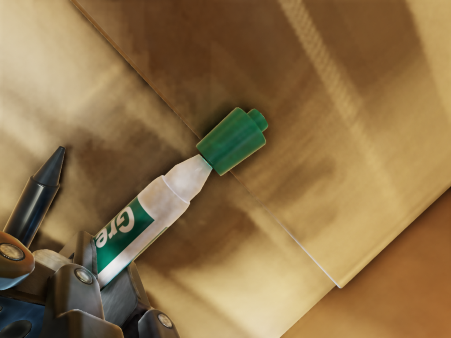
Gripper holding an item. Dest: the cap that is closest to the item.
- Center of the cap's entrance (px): (208, 161)
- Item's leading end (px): (205, 161)
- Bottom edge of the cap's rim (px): (219, 174)
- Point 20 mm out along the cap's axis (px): (170, 192)
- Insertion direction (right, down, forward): [0.77, -0.64, 0.01]
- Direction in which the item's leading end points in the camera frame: [0.72, -0.69, 0.00]
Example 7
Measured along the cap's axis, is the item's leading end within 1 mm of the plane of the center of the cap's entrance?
Yes
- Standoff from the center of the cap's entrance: 0.7 mm
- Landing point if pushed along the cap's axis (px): (207, 160)
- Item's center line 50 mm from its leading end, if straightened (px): (109, 240)
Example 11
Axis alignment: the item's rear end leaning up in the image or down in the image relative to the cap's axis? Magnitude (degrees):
Down, 4°
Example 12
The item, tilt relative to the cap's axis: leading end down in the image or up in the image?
Up
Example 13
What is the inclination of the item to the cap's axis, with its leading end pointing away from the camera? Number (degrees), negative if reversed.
0
